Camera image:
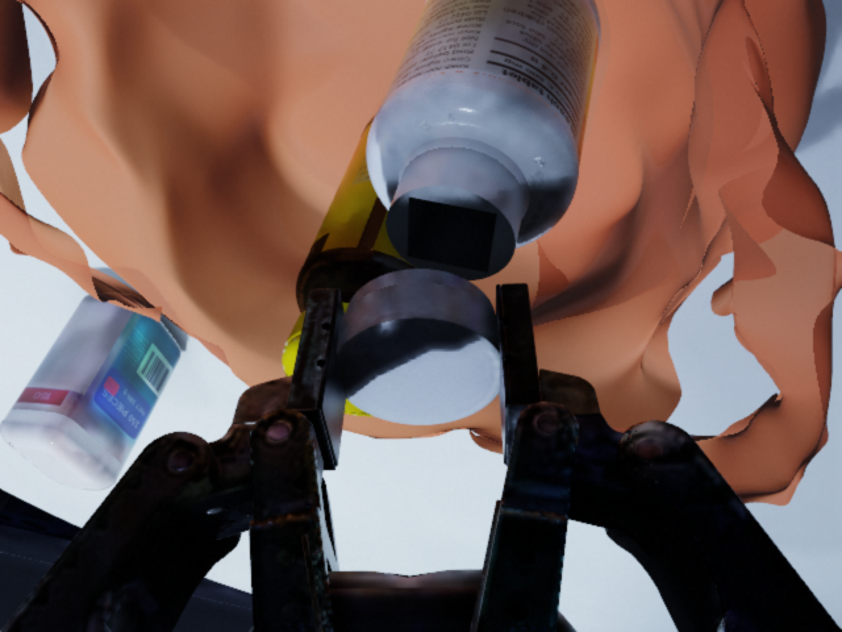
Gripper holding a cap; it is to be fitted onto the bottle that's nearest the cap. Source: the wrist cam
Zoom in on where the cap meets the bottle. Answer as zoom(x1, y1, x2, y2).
zoom(290, 120, 560, 390)
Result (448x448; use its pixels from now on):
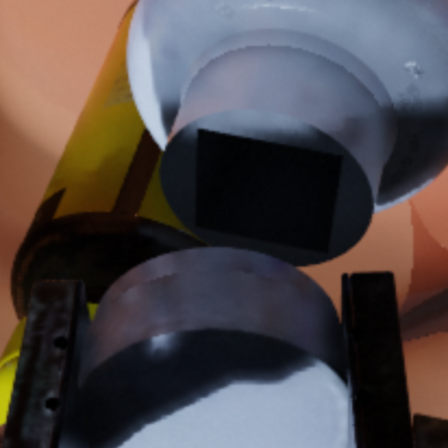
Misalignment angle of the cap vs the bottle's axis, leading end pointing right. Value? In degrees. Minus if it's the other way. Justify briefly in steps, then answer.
Leading end at [216, 337]
10 mm back along its center line: [215, 389]
If it were straight, that would be at [200, 391]
The difference has a component of 14.1 px right
At about 7.04 px/mm, that's 14.1 / 7.04 = 2.0 mm
Its rear end leans asin(2.0 / 10) = 12° that way, so its leading end points left
Answer: -12
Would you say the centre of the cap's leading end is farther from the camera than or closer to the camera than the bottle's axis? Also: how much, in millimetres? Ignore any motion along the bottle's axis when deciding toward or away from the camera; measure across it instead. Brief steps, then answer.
Leading end at [216, 337], bottle at [264, 193]
Gap along the axis ≈ 17.6 mm
Pushed straight on, it lands at [243, 249]
Its miss has a component of 59.8 px farther from the camera
Scale that way ≈ 4.43 px/mm
Offset = 59.8 / 4.43 = 13.5 mm
Answer: farther, 13.5 mm
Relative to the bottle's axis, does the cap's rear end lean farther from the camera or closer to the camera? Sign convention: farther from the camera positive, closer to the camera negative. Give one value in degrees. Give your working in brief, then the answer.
Leading end at [216, 337]
10 mm back along its center line: [215, 389]
If it were straight, that would be at [200, 391]
The difference has a component of 4.8 px closer to the camera
At about 3.92 px/mm, that's 4.8 / 3.92 = 1.2 mm
Its rear end leans asin(1.2 / 10) = 7° that way, so its leading end points farther from the camera
Answer: -7
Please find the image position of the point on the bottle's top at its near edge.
[288, 115]
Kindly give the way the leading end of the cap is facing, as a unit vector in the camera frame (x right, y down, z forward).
[0.02, -0.73, 0.68]
